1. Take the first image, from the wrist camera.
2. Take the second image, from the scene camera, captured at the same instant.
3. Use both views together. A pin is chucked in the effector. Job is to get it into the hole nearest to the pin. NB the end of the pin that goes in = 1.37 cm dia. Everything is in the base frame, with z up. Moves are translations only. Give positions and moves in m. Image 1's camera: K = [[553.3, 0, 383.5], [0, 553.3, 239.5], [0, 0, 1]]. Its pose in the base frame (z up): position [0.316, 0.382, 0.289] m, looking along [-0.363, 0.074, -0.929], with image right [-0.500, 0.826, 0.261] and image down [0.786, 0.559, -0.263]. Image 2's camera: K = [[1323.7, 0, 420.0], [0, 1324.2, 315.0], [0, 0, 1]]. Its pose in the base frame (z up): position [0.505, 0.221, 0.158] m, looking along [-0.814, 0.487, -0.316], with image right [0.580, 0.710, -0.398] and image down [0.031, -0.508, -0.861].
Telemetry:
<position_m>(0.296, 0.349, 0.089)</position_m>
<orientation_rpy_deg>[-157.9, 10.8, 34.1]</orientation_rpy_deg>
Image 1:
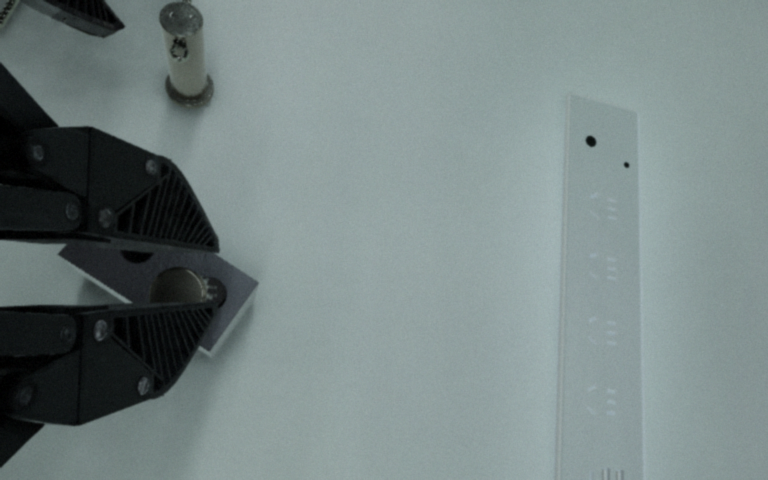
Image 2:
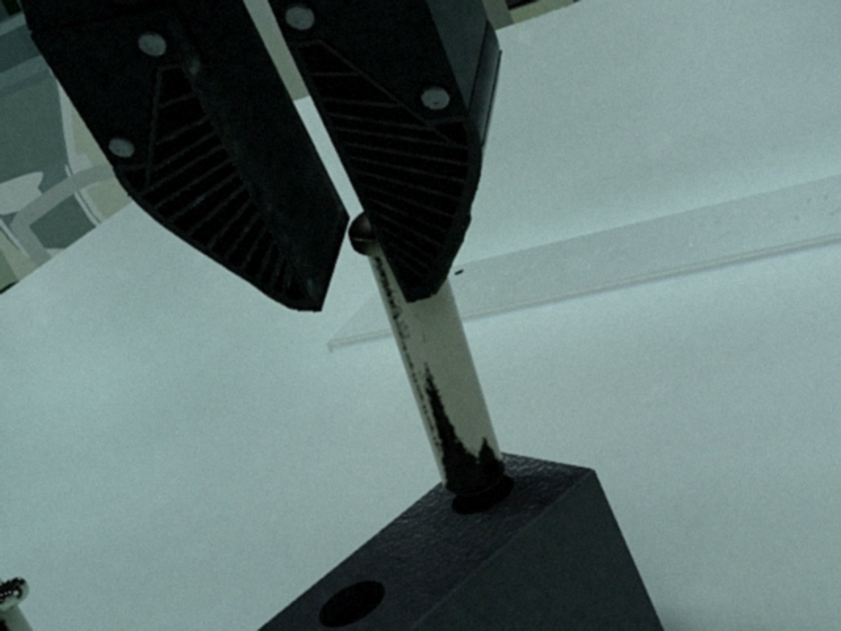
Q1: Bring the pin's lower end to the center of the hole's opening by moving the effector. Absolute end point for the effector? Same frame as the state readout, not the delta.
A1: (0.296, 0.349, 0.084)
